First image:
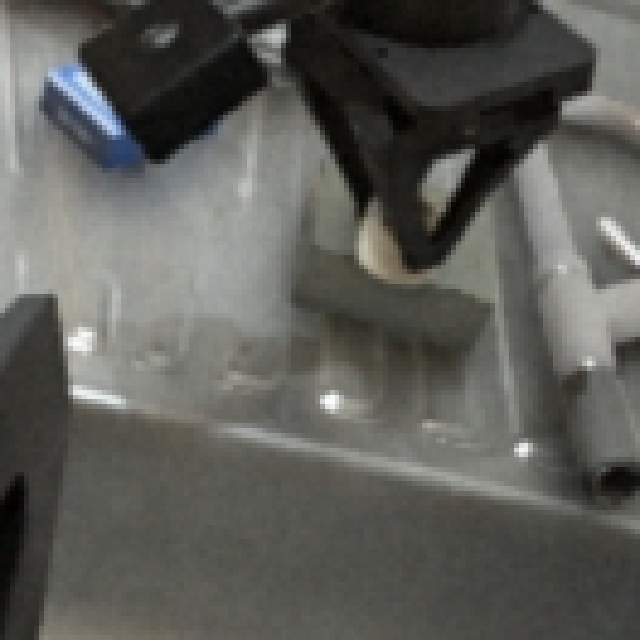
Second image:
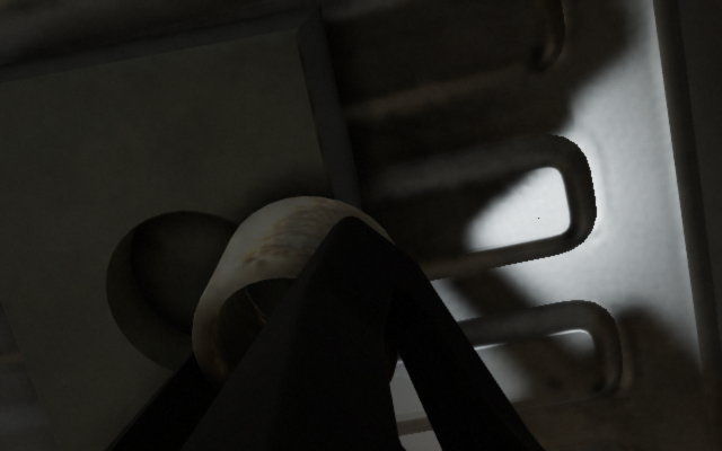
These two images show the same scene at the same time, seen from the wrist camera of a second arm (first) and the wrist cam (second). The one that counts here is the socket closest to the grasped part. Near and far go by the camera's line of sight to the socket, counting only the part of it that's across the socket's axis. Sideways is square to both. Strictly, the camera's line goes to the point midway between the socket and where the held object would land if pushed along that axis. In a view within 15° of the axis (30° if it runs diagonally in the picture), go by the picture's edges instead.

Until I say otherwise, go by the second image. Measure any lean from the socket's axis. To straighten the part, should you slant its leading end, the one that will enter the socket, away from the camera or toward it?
away

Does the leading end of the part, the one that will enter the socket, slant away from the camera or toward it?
toward

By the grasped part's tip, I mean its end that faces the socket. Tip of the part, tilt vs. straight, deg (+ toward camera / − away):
6°

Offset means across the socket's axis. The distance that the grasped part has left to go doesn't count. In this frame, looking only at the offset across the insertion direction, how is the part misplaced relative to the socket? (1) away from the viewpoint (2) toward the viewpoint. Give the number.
2

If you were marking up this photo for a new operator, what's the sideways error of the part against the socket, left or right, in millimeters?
Right, 16 mm
